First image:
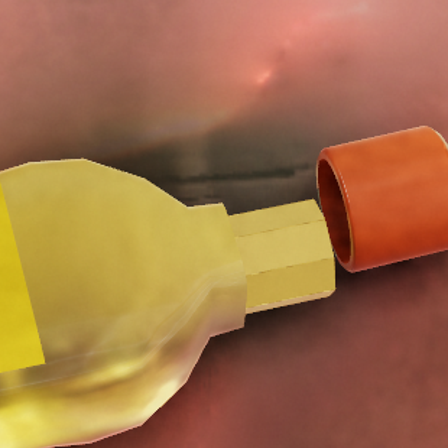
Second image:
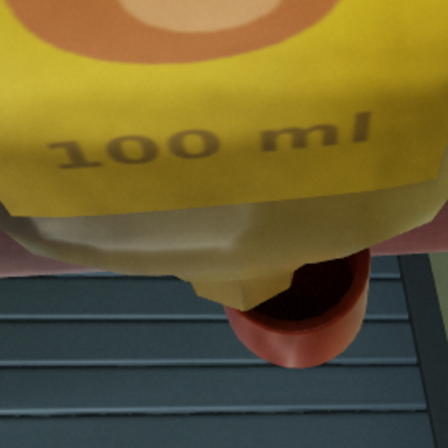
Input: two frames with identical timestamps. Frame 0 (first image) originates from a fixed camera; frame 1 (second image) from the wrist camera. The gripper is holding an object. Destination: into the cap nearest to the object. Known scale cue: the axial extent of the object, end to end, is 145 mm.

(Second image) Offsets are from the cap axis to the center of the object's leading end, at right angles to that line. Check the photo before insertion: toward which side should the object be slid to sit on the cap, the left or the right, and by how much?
The right, 6.1 mm
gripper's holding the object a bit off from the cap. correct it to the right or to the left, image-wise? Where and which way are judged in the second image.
to the right
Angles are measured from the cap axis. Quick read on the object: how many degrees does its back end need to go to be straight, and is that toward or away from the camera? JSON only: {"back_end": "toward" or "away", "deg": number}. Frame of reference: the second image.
{"back_end": "away", "deg": 2}
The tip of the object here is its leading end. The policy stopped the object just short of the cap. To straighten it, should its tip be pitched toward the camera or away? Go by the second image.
Its tip should be pitched toward the camera.
